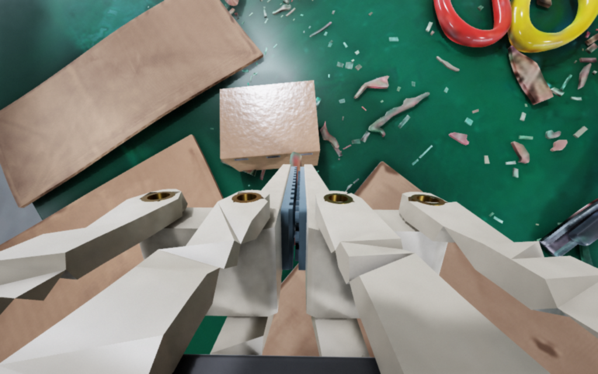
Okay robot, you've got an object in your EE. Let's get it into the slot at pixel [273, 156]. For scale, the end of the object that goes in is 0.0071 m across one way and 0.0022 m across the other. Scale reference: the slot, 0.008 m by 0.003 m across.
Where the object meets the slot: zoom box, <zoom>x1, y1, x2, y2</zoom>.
<zoom>230, 100, 350, 220</zoom>
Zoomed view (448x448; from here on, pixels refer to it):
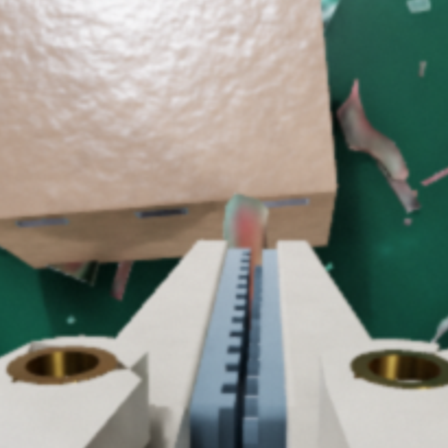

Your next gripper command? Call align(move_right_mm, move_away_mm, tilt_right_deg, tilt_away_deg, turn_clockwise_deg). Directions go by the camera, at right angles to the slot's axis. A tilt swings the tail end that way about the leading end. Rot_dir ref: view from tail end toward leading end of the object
align(-13.3, 11.4, 1, 5, -4)

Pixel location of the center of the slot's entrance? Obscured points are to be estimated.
(161, 213)

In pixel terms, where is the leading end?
(243, 195)

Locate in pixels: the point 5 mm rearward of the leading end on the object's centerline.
(245, 225)

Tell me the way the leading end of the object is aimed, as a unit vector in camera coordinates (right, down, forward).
[-0.05, -0.97, 0.24]

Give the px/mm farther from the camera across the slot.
1.9

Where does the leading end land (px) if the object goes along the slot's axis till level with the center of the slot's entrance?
(243, 186)

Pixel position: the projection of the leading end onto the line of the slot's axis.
(162, 221)

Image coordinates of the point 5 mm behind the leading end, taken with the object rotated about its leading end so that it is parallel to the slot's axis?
(245, 226)
